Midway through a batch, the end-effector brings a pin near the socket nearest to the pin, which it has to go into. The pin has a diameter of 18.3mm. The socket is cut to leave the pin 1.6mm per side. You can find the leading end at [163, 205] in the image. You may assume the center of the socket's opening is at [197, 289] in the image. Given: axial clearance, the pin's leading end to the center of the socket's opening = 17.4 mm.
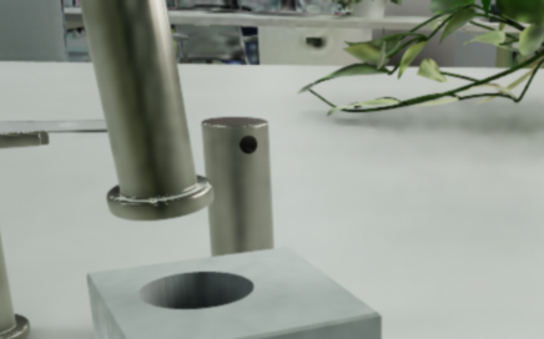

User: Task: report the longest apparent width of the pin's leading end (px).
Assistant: 105 px

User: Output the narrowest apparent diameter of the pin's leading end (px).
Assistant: 30 px

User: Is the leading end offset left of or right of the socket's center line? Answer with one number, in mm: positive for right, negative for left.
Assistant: -5

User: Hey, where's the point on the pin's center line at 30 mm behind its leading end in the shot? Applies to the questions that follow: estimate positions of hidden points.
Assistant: [130, 35]

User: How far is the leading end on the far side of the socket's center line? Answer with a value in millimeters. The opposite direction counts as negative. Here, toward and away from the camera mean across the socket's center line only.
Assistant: -1

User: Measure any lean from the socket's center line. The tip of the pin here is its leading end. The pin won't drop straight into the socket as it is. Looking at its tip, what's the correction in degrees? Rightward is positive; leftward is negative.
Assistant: -5°

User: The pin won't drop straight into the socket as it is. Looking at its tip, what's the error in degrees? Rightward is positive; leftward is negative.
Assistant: +5°

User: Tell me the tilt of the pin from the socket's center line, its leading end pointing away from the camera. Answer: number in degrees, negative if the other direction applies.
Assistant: 4

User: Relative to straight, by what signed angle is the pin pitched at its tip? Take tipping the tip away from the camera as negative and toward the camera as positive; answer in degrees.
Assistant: -4°

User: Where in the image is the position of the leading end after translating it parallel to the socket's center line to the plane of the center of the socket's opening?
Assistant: [171, 293]
